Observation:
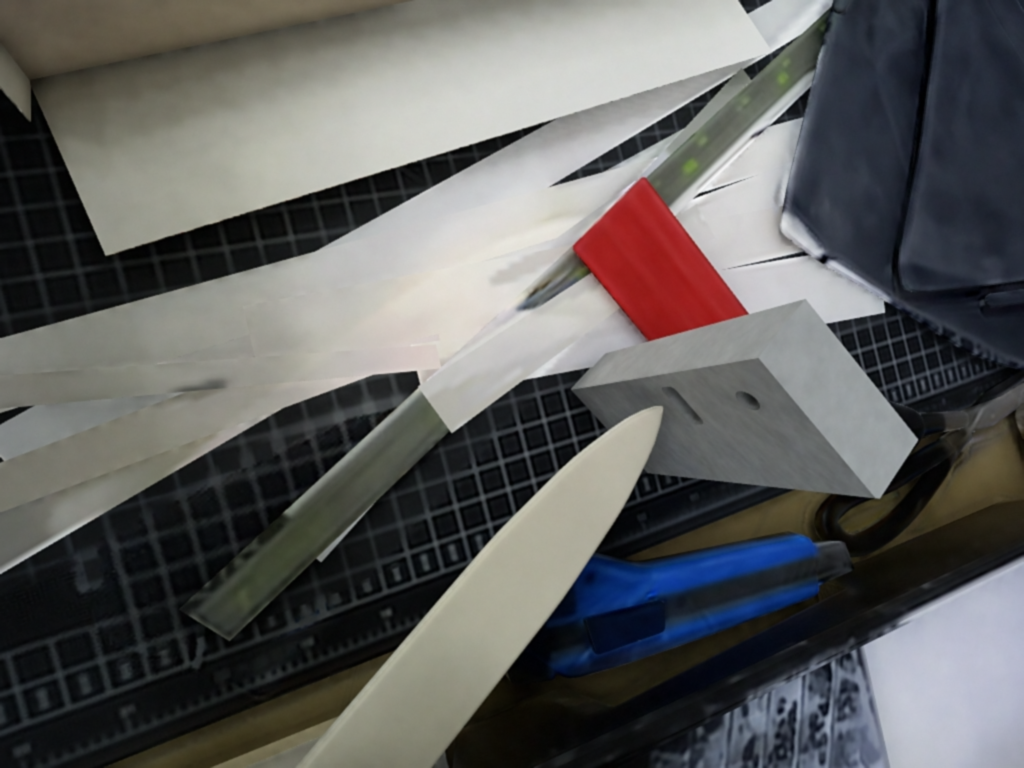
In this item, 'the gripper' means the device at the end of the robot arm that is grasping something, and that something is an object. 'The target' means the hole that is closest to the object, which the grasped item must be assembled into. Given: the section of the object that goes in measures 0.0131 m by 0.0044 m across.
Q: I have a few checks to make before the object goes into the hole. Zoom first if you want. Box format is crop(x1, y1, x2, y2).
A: crop(510, 310, 740, 540)
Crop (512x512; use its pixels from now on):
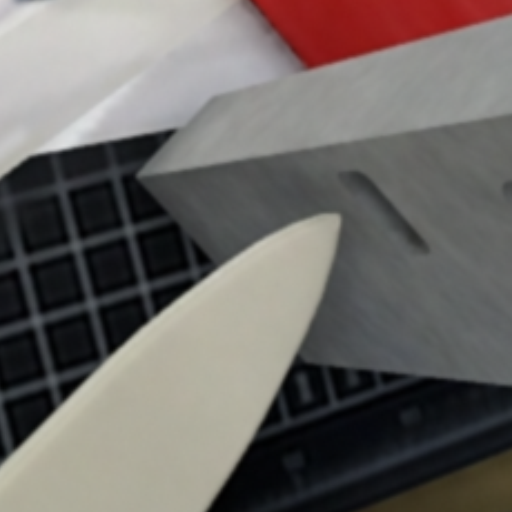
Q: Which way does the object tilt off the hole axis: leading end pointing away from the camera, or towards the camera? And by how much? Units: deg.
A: Away, 1°
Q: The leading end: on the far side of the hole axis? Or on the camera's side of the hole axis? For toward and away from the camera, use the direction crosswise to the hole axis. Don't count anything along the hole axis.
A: Far side
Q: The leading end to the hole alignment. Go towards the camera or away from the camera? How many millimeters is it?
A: Towards, 3.5 mm
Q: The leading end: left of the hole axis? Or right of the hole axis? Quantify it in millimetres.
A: Left, 4.7 mm
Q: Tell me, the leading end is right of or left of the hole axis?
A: Left
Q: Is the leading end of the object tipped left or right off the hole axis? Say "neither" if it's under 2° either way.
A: neither
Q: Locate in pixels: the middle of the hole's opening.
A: (384, 213)
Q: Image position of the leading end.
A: (334, 214)
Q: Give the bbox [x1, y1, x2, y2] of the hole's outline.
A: [338, 170, 430, 255]
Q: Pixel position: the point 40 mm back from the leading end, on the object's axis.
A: (146, 443)
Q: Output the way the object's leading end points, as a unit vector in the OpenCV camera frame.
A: [0.65, -0.69, 0.31]
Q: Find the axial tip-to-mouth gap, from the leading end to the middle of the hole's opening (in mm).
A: 2.9 mm
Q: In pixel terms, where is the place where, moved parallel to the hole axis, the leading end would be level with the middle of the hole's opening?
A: (347, 199)
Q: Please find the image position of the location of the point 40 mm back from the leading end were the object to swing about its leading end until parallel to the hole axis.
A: (142, 441)
